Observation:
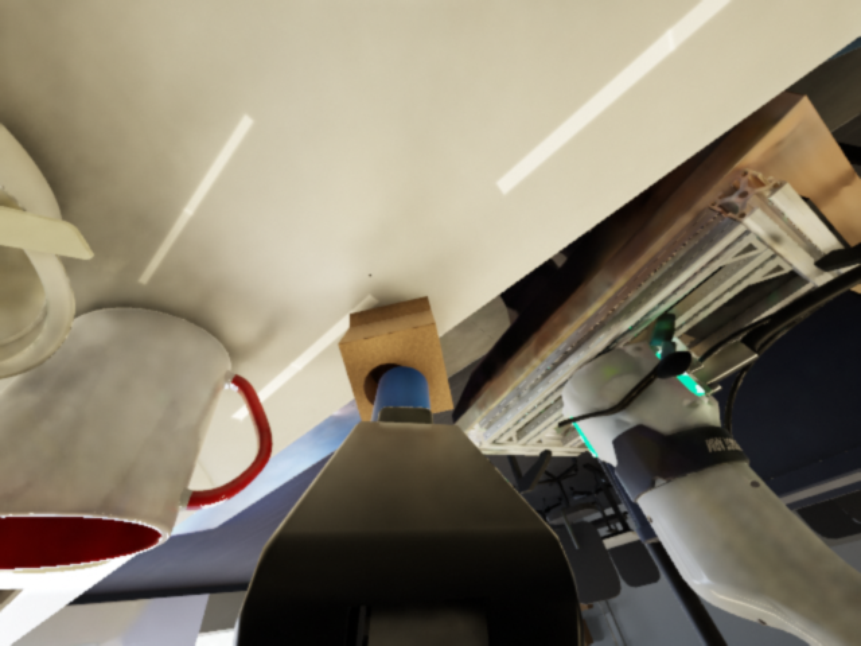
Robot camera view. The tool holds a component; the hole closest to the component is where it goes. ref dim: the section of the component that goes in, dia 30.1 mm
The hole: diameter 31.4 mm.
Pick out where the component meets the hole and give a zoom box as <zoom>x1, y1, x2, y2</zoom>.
<zoom>330, 310, 480, 460</zoom>
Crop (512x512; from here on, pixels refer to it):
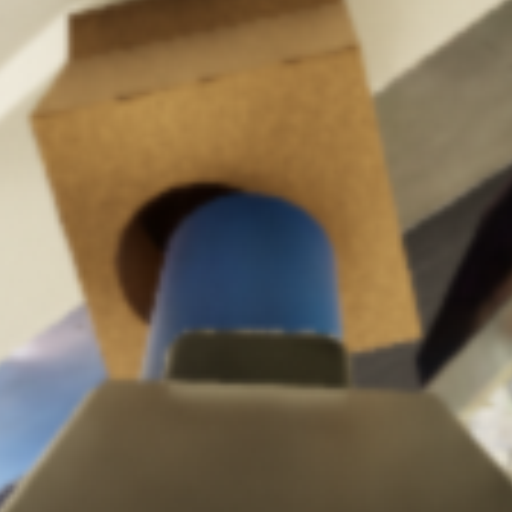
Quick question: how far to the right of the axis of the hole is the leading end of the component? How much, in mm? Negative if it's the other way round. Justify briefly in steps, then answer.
Leading end at (251, 269), hole at (206, 265)
Gap along the axis ≈ 1.1 mm
Pushed straight in, it lands at (251, 266)
Its miss has a component of 44.7 px to the right
Scale that way ≈ 5.73 px/mm
Offset = 44.7 / 5.73 = 7.8 mm
=> 7.8
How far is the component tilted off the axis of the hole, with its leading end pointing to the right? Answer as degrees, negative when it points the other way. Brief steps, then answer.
Leading end at (251, 269)
10 mm back along its center line: (249, 300)
If it were straight, that would be at (250, 297)
The difference has a component of 0.8 px to the left
At about 6.07 px/mm, that's 0.8 / 6.07 = 0.1 mm
Its tail end leans asin(0.1 / 10) = 1° that way, so its leading end points to the right
=> 1
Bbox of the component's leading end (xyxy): [165, 192, 336, 342]
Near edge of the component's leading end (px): (257, 191)
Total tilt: 4°
